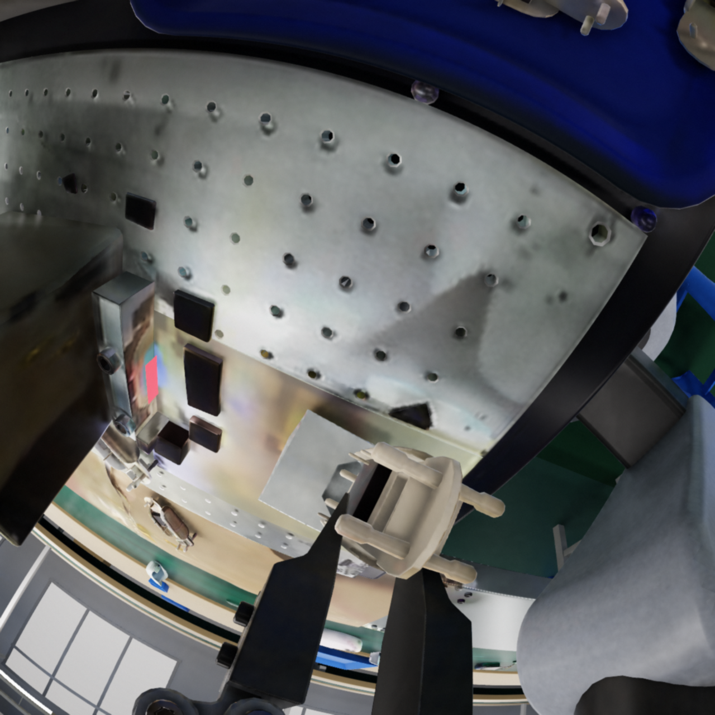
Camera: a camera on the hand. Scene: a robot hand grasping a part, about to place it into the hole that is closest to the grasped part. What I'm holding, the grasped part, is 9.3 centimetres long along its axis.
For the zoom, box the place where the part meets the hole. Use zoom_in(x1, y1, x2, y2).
zoom_in(280, 420, 460, 600)
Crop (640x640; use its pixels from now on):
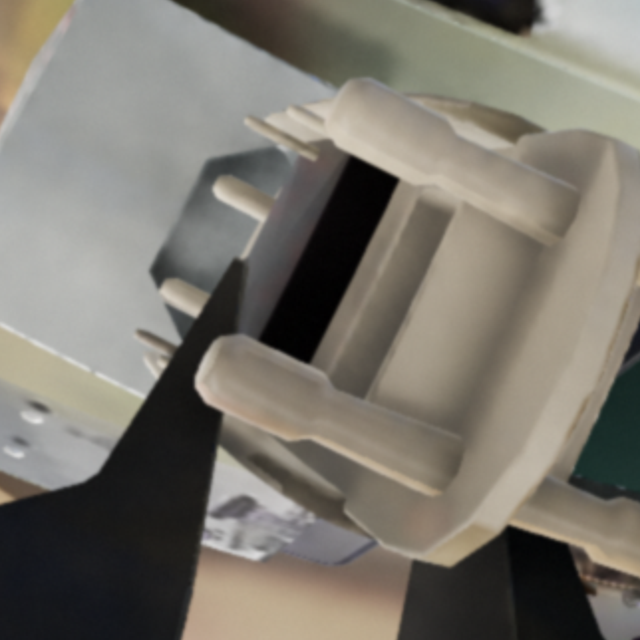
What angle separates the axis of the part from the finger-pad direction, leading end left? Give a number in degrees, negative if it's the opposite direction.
2
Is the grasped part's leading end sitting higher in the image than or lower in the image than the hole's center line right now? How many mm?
Lower, 1.9 mm
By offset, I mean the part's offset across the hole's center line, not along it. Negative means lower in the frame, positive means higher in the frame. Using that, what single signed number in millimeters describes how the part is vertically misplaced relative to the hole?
-1.9 mm
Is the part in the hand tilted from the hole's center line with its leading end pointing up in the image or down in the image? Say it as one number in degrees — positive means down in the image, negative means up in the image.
0
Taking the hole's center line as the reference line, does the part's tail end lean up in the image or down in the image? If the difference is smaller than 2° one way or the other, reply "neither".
neither
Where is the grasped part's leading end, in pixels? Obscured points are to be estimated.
x=246, y=265
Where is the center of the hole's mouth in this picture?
x=246, y=249
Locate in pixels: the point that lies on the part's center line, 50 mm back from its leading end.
x=358, y=301
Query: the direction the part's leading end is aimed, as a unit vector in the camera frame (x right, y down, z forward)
[-0.21, 0.31, 0.93]
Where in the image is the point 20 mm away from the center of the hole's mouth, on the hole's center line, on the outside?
x=280, y=257
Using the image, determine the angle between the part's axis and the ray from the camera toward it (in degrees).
11°
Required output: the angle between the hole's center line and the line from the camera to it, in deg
11°
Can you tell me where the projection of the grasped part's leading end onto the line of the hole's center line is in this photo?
x=250, y=250
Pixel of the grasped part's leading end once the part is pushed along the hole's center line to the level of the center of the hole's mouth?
x=242, y=264
